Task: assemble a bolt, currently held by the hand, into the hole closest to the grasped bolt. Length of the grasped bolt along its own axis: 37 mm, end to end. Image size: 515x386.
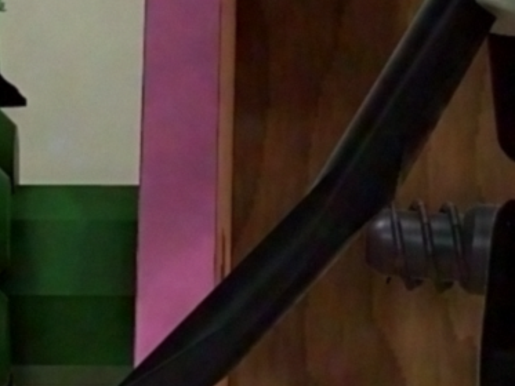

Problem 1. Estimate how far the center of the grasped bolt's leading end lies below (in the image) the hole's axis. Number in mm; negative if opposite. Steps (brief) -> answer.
Leading end at [365, 240], hole at [223, 286]
Gap along the axis ≈ 15.1 mm
Pushed straight in, it lands at [224, 240]
Its miss has a component of 46.0 px toward the top of the picture
Scale that way ≈ 9.4 px/mm
Offset = 46.0 / 9.4 = 4.9 mm
So: -4.9
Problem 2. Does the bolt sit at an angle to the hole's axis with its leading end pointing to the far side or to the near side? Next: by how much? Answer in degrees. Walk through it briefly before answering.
If it were straight, the bolt would be seen about 90° from end-on
It's seen about 88° from end-on
Its tail end leans 90 - 88 = 2° to the near side, so its leading end points to the far side
So: far side, 2°
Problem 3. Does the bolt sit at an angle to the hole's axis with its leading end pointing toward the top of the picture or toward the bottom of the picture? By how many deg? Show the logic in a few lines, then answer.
Leading end at [365, 240]
10 mm back along its center line: [460, 248]
If it were straight, that would be at [460, 241]
The difference has a component of 7.0 px toward the bottom of the picture
At about 9.41 px/mm, that's 7.0 / 9.41 = 0.7 mm
Its tail end leans asin(0.7 / 10) = 4° that way, so its leading end points toward the top of the picture
So: up, 4°
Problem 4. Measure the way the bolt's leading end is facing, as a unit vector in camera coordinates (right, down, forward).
[-0.99, -0.08, 0.12]
